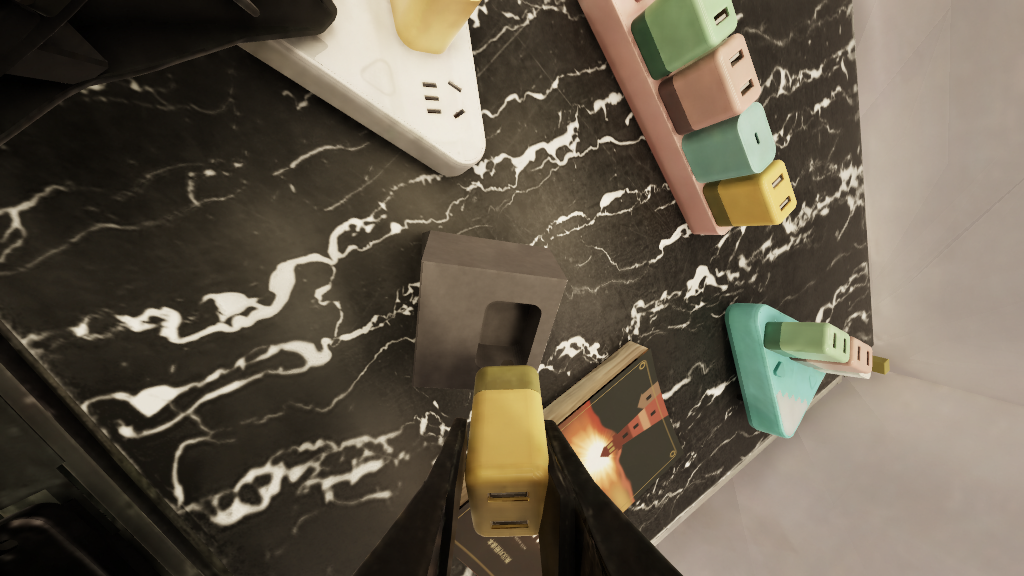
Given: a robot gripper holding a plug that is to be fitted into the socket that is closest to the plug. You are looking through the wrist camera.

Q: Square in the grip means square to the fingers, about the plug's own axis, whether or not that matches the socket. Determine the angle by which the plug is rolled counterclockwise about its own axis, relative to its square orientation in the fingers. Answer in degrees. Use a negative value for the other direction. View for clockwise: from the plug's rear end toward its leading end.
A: 6
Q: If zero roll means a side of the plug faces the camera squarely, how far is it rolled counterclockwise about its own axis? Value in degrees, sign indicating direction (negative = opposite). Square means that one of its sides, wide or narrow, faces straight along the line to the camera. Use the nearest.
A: 1
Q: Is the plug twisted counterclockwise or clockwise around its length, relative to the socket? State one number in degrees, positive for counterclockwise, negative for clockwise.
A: 13
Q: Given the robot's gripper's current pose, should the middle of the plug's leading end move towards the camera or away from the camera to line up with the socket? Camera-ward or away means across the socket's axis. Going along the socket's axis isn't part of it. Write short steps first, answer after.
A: Leading end at [507, 370], socket at [507, 338]
Gap along the axis ≈ 8.4 mm
Pushed straight in, it lands at [506, 358]
Its miss has a component of 19.9 px away from the camera
Scale that way ≈ 1.51 px/mm
Offset = 19.9 / 1.51 = 13.2 mm
=> Towards
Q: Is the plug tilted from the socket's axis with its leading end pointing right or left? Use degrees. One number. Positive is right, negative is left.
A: 6
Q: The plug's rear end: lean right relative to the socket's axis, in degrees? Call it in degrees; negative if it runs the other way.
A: -6
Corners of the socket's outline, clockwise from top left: [487, 299], [544, 305], [524, 371], [473, 368]
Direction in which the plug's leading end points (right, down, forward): [-0.02, -0.51, 0.86]
